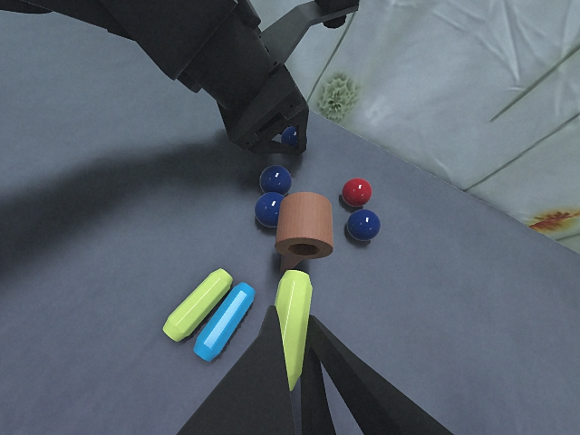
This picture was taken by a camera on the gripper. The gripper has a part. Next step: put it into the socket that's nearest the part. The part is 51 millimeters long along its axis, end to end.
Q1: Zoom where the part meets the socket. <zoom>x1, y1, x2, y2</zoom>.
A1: <zoom>190, 170, 390, 370</zoom>
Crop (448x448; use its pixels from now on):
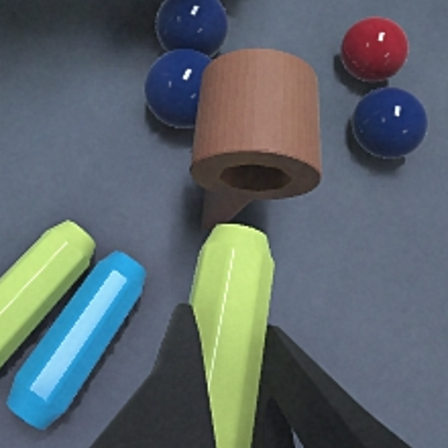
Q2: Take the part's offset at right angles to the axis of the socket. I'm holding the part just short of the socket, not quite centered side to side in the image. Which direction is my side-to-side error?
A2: Leftward.
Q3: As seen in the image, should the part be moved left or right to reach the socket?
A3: Right
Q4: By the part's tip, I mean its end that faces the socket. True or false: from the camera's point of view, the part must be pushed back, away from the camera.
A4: True
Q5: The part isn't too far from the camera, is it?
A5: No, it isn't.
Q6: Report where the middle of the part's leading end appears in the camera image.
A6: x=240, y=231
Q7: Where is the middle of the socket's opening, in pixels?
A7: x=254, y=178
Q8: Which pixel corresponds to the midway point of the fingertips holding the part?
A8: x=220, y=336
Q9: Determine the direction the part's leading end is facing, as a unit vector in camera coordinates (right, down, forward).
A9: [0.19, -0.84, 0.50]
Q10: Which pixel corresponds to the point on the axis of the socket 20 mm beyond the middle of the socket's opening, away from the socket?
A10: x=251, y=250
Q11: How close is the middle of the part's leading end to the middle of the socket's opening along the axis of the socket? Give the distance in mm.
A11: 16.0 mm
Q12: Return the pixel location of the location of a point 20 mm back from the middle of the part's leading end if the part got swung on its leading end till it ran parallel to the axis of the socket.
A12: x=236, y=316
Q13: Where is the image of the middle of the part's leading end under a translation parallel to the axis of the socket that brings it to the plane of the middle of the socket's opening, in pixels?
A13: x=244, y=174
